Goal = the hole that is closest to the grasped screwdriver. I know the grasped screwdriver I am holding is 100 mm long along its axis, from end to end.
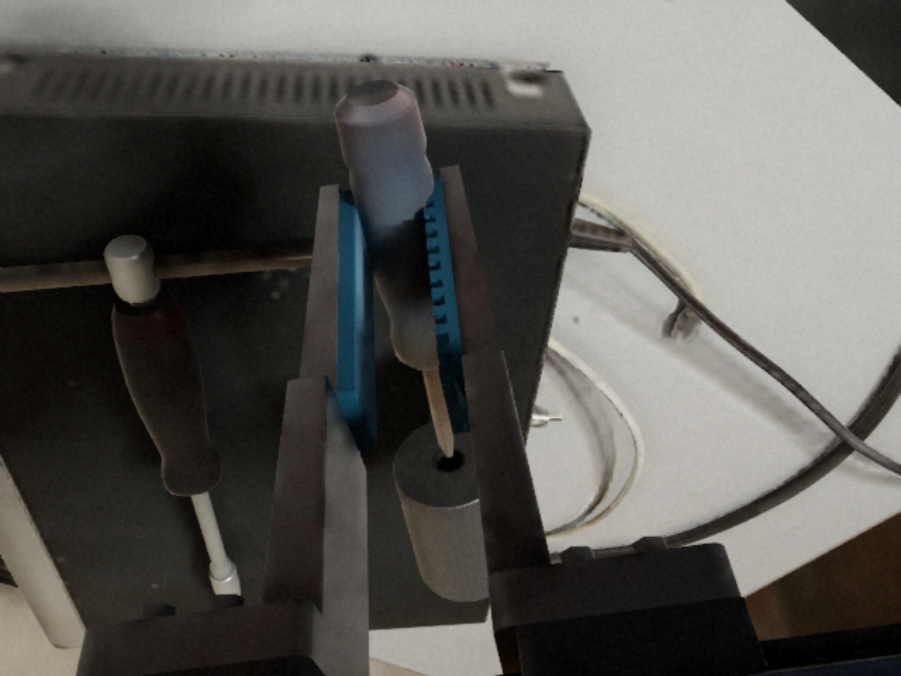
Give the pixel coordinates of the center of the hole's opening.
[448, 460]
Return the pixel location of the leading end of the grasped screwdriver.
[449, 455]
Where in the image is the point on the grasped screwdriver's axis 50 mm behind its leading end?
[417, 311]
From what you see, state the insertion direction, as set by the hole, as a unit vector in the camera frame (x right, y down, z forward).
[0.12, 0.73, 0.67]
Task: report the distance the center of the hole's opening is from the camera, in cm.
20.8 cm
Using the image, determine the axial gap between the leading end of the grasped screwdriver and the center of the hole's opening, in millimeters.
4.7 mm
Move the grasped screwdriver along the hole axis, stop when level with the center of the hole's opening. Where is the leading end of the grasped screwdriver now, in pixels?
[451, 467]
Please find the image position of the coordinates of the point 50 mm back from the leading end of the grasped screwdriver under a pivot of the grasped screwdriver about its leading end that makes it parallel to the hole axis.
[421, 307]
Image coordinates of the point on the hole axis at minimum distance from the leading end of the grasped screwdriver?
[446, 449]
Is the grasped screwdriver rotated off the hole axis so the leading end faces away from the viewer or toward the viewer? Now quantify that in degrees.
Away, 1 degree
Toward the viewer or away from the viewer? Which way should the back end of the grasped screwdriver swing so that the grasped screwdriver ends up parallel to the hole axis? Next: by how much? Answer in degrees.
Away, 1 degree
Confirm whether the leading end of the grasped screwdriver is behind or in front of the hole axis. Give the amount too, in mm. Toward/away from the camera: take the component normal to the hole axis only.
In front, 2.3 mm
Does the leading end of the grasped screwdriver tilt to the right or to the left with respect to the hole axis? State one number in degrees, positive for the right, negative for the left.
+1
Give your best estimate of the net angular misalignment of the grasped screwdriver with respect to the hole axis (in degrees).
2 degrees
